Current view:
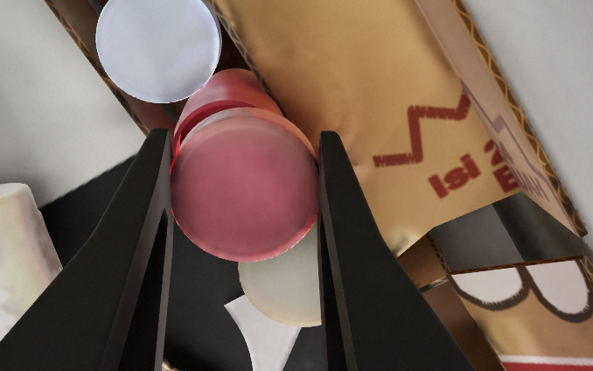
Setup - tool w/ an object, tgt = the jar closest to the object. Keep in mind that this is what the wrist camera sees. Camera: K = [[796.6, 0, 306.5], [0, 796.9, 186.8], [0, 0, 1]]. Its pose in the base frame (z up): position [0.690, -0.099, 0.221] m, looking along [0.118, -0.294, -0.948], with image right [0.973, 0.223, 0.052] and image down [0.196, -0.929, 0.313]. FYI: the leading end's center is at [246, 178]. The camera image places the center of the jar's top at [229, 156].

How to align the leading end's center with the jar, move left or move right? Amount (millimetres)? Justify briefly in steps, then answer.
Leading end at [246, 178], jar at [229, 156]
Gap along the axis ≈ 9.0 mm
Pushed straight on, it lands at [247, 166]
Its miss has a component of 19.3 px right
Scale that way ≈ 4.62 px/mm
Offset = 19.3 / 4.62 = 4.2 mm
Answer: left, 4.2 mm

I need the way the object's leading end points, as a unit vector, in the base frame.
[0.02, -0.01, -1.00]

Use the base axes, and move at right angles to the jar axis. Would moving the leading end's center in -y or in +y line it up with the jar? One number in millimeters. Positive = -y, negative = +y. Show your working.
Move right ≈ -4.2 mm, along [1.00, 0.10, 0.00]
Move away from the camera ≈ -1.7 mm, along [0.10, -1.00, 0.00]
y: -4.2 × 0.1 + -1.7 × -1.0 = 1.3 mm
Answer: -1.3

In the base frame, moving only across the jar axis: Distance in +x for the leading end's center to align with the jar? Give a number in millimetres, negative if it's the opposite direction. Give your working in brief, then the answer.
Move right ≈ -4.2 mm, along [1.00, 0.10, 0.00]
Move away from the camera ≈ -1.7 mm, along [0.10, -1.00, 0.00]
x: -4.2 × 1.0 + -1.7 × 0.1 = -4.4 mm
Answer: -4.4

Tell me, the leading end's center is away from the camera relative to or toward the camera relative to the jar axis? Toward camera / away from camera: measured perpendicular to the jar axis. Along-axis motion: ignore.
away

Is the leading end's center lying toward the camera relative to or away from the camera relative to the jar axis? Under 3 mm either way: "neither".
neither

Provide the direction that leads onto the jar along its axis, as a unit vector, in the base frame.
[0.00, 0.00, -1.00]

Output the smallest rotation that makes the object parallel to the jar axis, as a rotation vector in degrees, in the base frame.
[0, 1, 0]
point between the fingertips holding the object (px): [245, 145]
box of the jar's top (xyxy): [171, 100, 286, 210]
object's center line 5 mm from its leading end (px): [245, 186]
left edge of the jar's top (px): [170, 150]
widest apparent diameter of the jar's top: 116 px
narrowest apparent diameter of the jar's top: 110 px
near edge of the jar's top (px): [234, 99]
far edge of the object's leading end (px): [239, 246]
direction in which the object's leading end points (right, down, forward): [-0.03, -0.30, 0.95]
